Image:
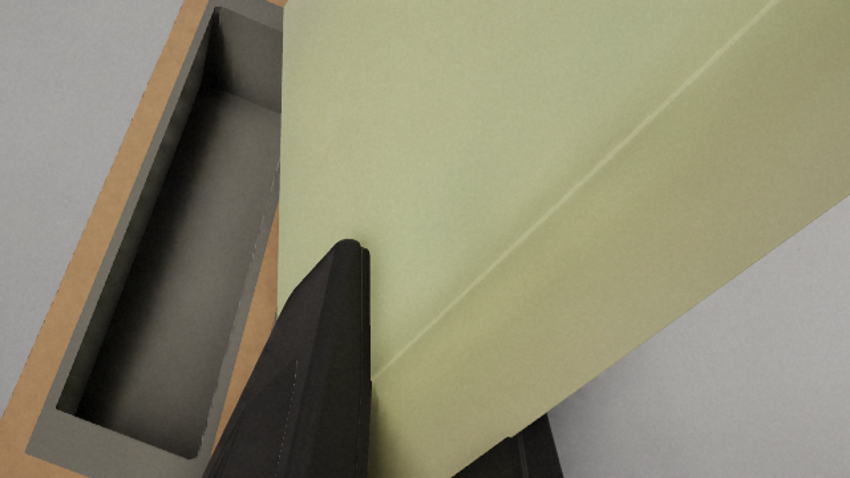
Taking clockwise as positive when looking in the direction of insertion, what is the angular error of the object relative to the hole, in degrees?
-10°
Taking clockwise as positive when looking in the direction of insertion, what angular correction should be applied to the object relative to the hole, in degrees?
10°
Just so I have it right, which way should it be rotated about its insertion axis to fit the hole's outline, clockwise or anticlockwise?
Clockwise
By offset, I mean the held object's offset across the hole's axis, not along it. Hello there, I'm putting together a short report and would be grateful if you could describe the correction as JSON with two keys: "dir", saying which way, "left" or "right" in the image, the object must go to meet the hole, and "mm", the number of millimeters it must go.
{"dir": "left", "mm": 16.0}
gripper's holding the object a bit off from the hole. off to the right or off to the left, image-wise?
to the right
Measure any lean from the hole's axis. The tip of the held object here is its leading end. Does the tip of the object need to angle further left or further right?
Further right
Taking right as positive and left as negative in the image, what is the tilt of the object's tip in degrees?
-15°
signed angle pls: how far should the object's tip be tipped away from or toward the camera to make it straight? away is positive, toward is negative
+4°
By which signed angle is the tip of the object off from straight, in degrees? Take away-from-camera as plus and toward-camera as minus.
-4°
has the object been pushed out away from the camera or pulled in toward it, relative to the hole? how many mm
pulled in toward the camera, 8.4 mm
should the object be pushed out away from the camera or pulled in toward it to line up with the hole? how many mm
pushed out away from the camera, 8.4 mm
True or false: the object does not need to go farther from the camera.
False
